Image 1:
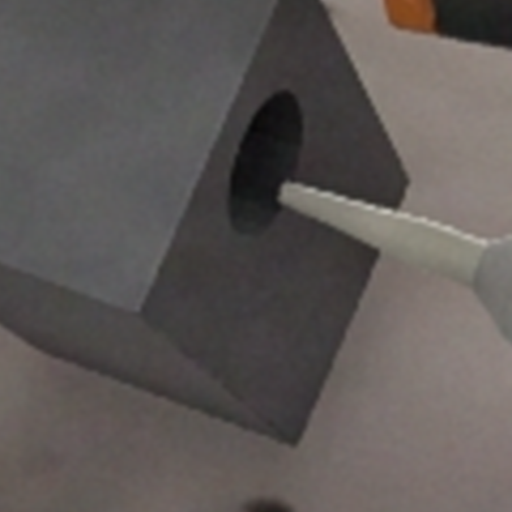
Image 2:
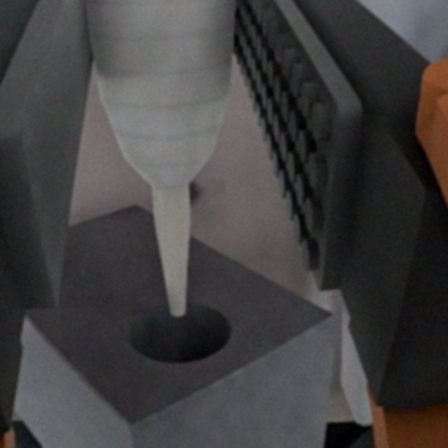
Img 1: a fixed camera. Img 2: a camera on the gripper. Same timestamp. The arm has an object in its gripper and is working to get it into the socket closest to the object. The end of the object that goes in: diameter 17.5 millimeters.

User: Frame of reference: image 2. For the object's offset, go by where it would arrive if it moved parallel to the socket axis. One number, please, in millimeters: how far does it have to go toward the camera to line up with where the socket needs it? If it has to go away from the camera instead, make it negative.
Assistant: +3 mm
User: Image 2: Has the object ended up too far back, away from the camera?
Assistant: Yes
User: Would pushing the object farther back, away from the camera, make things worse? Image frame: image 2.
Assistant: Yes
